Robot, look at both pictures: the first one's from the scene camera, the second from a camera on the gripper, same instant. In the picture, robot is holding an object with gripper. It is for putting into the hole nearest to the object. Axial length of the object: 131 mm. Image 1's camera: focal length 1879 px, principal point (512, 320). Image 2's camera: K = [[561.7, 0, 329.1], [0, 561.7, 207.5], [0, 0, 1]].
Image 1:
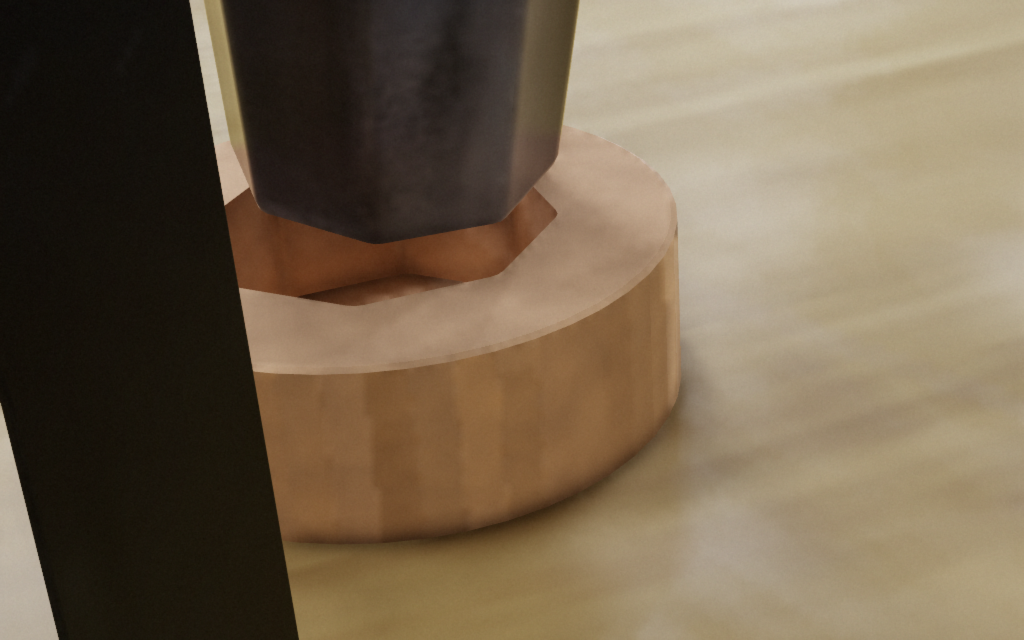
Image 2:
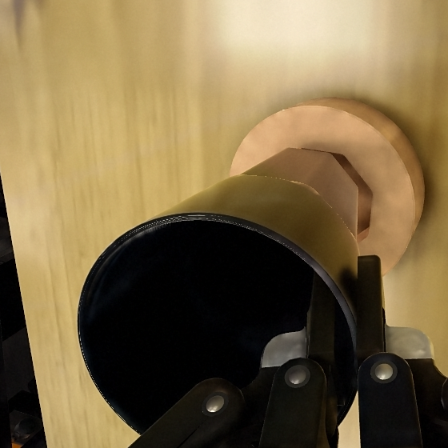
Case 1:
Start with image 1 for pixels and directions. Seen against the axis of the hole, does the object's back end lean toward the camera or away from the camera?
toward

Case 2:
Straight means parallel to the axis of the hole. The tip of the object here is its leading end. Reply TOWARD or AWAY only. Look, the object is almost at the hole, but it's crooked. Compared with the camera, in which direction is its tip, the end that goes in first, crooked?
AWAY

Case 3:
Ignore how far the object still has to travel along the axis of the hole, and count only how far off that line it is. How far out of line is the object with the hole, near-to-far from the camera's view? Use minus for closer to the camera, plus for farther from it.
+4.4 mm

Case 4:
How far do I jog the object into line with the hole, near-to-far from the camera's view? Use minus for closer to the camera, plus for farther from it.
-4.4 mm
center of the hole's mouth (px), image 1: (375, 220)
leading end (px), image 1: (394, 156)
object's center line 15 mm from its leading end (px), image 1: (391, 75)
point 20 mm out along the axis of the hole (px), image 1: (363, 106)
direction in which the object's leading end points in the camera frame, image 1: [-0.01, 0.80, 0.60]
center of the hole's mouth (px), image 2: (316, 204)
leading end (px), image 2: (304, 199)
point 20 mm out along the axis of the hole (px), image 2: (302, 218)
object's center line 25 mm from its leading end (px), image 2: (294, 217)
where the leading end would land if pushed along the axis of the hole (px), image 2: (311, 194)
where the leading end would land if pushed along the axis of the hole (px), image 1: (399, 207)
